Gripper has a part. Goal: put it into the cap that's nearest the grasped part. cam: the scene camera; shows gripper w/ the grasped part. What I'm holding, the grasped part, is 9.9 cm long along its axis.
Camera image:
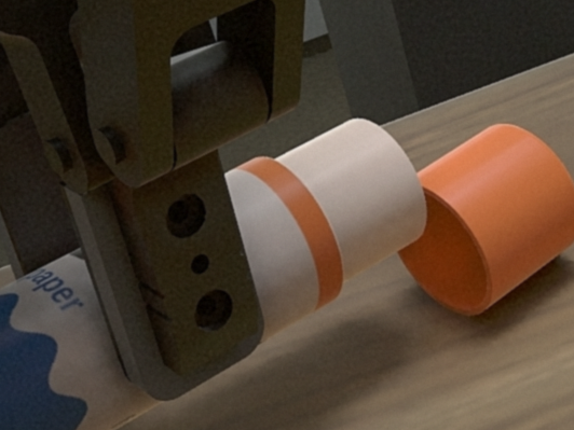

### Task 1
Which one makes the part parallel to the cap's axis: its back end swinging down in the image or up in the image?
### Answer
Down

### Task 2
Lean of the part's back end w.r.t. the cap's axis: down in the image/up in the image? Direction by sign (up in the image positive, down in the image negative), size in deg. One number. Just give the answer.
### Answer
3

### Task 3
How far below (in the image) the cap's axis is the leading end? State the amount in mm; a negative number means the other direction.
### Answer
-16.0

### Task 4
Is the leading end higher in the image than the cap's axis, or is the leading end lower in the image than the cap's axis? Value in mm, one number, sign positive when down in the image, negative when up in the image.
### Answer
-16.0
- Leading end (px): [381, 181]
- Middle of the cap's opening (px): [437, 250]
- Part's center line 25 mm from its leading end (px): [270, 242]
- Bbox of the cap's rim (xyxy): [389, 189, 486, 309]
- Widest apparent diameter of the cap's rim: 137 px
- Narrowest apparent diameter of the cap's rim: 67 px
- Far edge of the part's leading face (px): [355, 200]
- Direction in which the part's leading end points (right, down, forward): [0.75, -0.44, 0.49]
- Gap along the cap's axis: 3.4 mm
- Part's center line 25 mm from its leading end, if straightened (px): [274, 250]
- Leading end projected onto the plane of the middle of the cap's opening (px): [395, 172]
